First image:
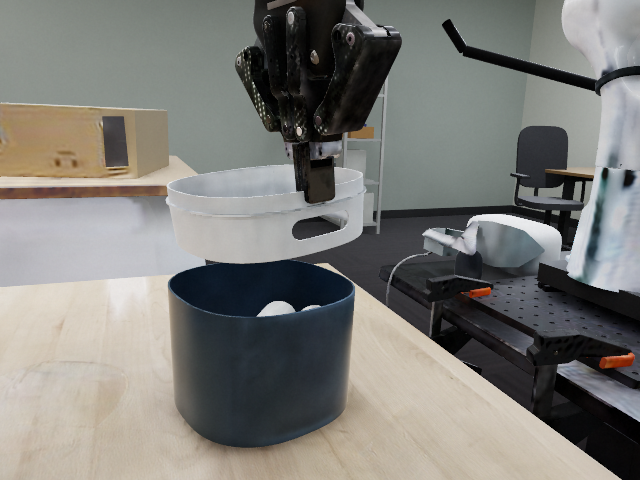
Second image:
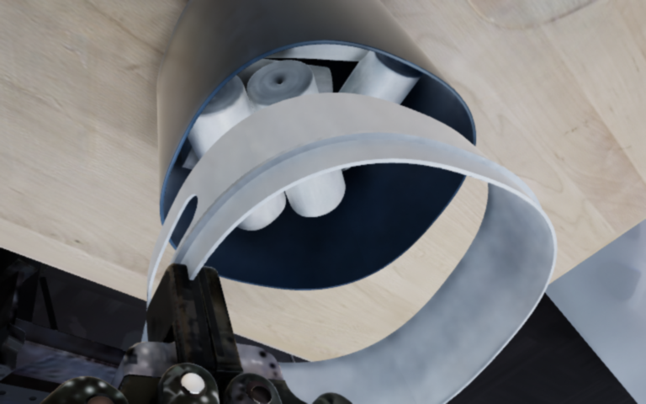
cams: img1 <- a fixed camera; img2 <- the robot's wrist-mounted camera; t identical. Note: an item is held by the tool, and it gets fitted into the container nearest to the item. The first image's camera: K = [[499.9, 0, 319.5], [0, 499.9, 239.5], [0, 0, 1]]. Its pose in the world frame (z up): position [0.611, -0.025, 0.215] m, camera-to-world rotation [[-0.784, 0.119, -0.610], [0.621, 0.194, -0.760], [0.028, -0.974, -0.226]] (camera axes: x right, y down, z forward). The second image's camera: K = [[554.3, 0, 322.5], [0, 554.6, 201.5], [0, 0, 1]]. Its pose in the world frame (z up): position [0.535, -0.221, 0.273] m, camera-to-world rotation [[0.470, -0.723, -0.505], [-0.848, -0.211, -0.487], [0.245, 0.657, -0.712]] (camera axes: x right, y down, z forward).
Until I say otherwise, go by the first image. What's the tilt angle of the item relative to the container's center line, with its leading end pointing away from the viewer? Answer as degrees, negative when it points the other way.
3
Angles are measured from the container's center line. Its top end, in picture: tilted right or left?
left
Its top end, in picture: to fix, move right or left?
right
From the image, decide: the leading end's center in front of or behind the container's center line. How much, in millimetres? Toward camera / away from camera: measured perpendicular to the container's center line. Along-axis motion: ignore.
in front, 7.7 mm
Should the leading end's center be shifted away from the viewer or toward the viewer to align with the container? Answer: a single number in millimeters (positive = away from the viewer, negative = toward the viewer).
7.7
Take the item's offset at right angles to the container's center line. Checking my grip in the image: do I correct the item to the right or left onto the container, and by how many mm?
Left, 5.4 mm
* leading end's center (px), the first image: (269, 233)
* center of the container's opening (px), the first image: (262, 283)
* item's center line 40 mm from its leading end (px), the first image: (264, 179)
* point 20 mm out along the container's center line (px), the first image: (262, 258)
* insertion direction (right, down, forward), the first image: [-0.03, 0.97, 0.23]
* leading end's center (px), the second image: (327, 252)
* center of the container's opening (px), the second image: (322, 188)
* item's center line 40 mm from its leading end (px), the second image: (365, 333)
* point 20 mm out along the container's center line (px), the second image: (334, 218)
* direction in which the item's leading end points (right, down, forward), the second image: [-0.30, -0.59, 0.75]
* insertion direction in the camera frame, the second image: [-0.25, -0.66, 0.71]
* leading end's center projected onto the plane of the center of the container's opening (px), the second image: (303, 183)
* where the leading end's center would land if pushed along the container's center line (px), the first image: (269, 286)
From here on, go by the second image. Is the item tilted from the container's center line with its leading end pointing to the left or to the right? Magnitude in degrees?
left, 4°
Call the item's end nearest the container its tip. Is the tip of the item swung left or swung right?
It's swung left.
